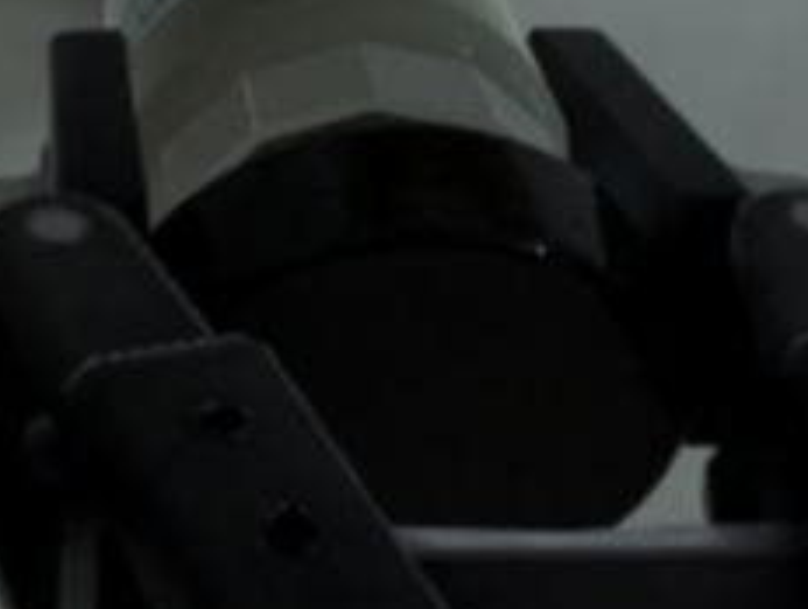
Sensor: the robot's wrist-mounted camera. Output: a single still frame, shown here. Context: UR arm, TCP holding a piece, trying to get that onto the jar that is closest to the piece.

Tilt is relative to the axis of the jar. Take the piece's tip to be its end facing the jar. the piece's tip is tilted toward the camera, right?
yes
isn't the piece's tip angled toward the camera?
yes
